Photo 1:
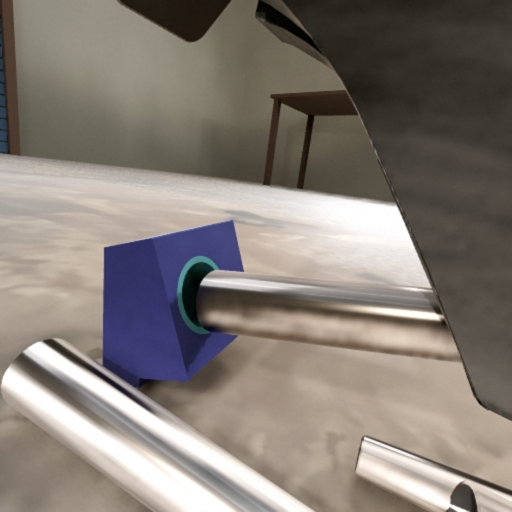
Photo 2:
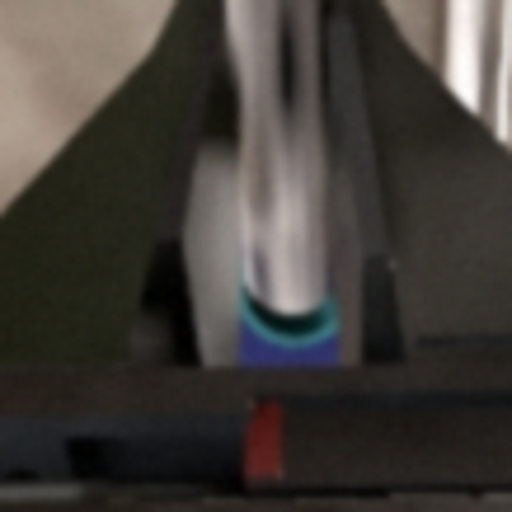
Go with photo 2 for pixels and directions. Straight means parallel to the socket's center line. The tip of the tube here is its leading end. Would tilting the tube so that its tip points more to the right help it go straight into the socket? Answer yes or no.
yes

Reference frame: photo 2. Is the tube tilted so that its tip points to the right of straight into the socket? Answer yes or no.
no

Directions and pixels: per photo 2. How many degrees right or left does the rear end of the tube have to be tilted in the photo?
5.7° left.

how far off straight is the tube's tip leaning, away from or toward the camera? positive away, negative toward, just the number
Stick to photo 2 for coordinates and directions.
-5.5°

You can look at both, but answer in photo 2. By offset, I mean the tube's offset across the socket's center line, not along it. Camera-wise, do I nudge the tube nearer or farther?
nearer
